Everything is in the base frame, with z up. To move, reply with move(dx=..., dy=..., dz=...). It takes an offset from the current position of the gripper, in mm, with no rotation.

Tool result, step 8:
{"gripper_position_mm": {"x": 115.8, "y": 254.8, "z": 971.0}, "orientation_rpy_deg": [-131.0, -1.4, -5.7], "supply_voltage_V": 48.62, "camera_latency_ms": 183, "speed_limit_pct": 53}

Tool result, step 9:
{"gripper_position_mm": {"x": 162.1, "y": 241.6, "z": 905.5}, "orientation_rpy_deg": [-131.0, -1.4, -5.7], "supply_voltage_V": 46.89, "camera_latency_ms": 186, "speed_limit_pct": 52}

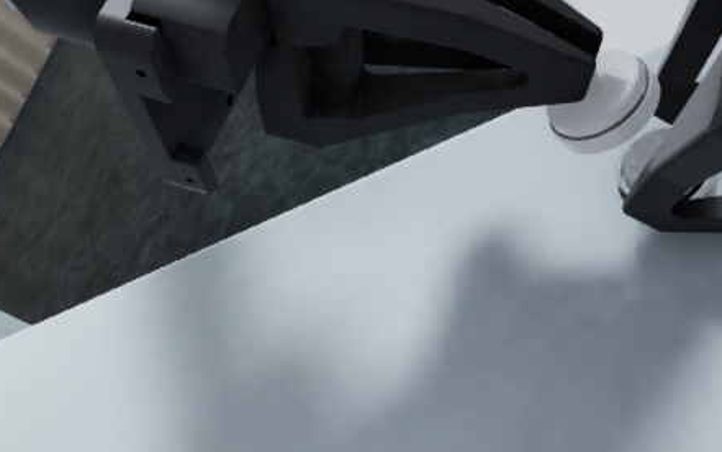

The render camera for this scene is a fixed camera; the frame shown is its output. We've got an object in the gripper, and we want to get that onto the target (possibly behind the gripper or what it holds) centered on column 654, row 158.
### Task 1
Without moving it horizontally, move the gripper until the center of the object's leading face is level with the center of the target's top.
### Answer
move(dx=0.0, dy=0.0, dz=-25.9)
